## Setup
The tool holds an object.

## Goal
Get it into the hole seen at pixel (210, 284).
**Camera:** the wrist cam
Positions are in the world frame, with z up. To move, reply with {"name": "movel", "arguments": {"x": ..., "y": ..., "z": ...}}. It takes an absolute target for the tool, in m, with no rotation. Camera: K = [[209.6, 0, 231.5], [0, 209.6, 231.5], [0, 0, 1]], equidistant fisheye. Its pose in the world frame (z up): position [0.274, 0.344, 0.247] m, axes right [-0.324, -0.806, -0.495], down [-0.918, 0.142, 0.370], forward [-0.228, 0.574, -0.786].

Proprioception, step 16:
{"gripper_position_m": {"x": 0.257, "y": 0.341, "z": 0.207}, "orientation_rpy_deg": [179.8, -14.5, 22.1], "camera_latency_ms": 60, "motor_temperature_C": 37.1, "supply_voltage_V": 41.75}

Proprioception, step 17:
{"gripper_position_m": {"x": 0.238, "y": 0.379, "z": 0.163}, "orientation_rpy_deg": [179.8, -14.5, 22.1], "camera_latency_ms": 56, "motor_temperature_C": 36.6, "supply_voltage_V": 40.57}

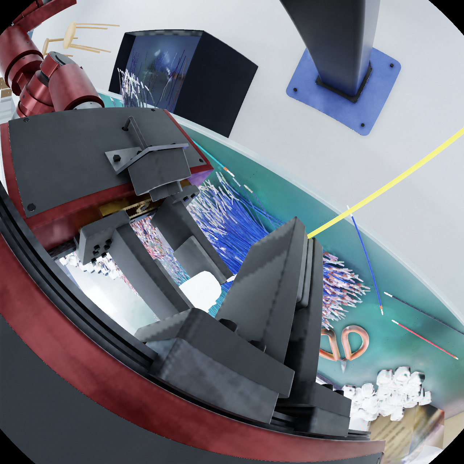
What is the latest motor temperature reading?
36.6 C
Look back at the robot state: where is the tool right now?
{"x": 0.238, "y": 0.379, "z": 0.163}
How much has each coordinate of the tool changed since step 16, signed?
{"x": -0.019, "y": 0.038, "z": -0.044}
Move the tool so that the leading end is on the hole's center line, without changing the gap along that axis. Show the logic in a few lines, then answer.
Now at {"x": 0.238, "y": 0.379, "z": 0.163}
Move by {"x": 0.003, "y": 0.001, "z": 0.001}
x: 0.238 + 0.003 = 0.241
y: 0.379 + 0.001 = 0.380
z: 0.163 + 0.001 = 0.164
Answer: {"name": "movel", "arguments": {"x": 0.241, "y": 0.380, "z": 0.164}}
